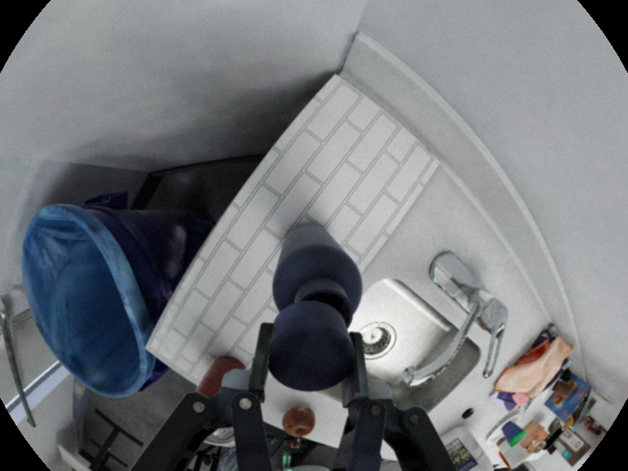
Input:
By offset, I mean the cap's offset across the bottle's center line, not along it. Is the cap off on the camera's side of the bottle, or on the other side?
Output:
the other side
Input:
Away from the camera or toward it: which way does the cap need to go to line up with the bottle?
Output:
toward
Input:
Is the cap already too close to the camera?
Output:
No
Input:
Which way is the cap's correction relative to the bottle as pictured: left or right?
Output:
Right
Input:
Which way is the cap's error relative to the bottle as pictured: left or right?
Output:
Left
